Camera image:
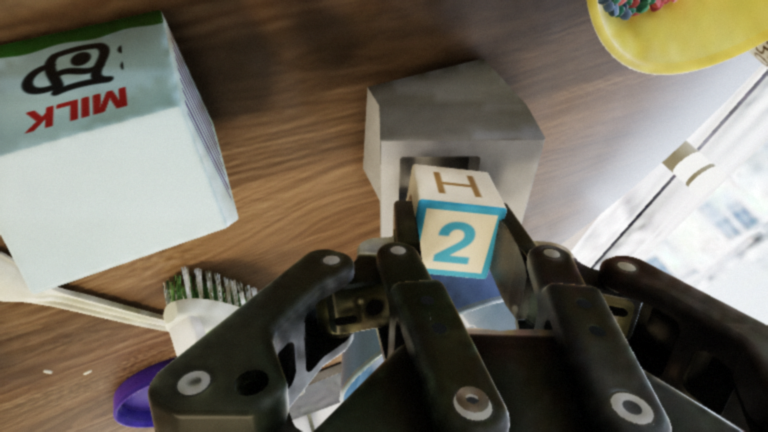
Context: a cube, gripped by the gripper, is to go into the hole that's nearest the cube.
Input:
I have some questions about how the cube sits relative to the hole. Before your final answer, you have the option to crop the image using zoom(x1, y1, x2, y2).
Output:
zoom(390, 120, 560, 290)
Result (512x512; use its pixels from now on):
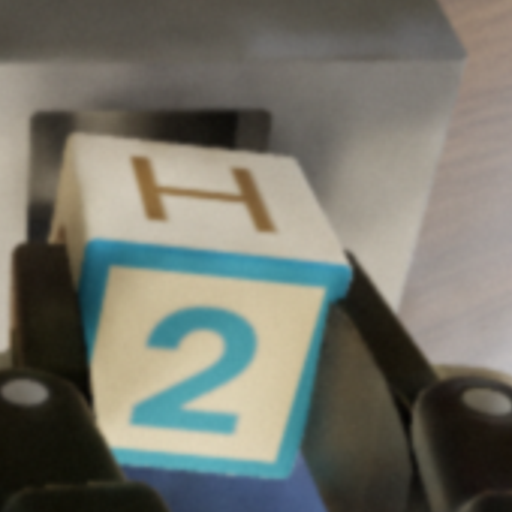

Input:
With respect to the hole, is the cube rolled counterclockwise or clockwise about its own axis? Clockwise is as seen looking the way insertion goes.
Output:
Clockwise

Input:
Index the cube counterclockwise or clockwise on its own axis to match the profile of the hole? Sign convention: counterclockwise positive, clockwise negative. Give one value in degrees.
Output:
7

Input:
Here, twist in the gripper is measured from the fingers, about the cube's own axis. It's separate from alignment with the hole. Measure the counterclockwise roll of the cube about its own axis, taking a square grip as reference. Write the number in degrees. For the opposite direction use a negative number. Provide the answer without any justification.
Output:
-5

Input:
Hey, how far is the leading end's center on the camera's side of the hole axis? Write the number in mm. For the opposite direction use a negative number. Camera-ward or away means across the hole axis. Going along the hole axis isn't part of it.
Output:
0.4

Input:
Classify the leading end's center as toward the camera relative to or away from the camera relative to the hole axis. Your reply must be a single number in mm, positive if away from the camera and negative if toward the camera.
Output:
-0.4

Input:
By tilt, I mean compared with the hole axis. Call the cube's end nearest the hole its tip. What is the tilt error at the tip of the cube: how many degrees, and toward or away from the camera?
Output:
11° away from the camera

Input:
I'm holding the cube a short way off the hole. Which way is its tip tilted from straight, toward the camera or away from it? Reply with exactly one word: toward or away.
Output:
away

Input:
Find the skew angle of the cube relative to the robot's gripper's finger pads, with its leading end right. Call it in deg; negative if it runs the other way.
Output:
0

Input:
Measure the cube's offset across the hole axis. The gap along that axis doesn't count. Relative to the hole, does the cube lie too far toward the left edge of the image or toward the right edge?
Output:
It lies too far toward the right edge.

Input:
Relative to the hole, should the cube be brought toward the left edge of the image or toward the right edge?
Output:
It should be brought toward the left edge.

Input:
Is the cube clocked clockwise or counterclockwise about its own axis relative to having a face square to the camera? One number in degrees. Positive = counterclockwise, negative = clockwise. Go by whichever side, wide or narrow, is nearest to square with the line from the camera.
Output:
-25
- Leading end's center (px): (160, 244)
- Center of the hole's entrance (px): (142, 207)
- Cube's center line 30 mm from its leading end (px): (194, 366)
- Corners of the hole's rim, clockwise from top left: (30, 111), (274, 109), (242, 292), (24, 295)
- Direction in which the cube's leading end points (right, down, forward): [-0.02, -0.50, 0.86]
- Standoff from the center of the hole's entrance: 9.2 mm
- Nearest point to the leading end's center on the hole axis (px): (149, 248)
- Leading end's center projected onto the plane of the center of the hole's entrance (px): (152, 203)
